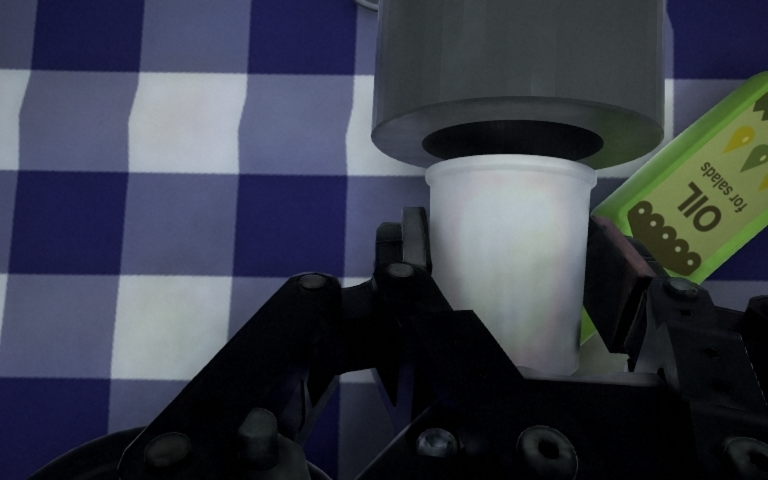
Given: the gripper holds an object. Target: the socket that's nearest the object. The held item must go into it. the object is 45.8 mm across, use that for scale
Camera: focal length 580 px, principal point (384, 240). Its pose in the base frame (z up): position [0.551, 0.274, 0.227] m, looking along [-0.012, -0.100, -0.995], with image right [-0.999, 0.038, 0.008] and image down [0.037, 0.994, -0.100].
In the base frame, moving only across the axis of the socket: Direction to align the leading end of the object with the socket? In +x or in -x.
+x
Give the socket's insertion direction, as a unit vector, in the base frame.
[-0.09, -1.00, 0.00]
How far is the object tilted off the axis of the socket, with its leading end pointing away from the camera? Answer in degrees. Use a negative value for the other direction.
0
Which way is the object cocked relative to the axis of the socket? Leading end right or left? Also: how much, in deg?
0°
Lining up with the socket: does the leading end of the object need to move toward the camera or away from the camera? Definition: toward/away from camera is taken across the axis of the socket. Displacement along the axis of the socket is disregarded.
toward
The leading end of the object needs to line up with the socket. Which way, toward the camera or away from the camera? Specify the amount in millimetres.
7.9 mm toward
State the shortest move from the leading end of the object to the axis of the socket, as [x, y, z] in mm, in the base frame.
[1.6, -0.2, 7.7]
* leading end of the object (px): (508, 175)
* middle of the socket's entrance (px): (509, 147)
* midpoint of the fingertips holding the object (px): (497, 237)
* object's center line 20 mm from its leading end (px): (505, 247)
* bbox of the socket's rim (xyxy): [421, 119, 603, 167]
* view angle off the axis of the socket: 75°
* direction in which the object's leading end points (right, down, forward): [0.06, -0.99, 0.11]
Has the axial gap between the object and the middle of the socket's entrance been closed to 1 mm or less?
no
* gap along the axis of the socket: 5.8 mm
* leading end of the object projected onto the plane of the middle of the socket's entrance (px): (509, 154)
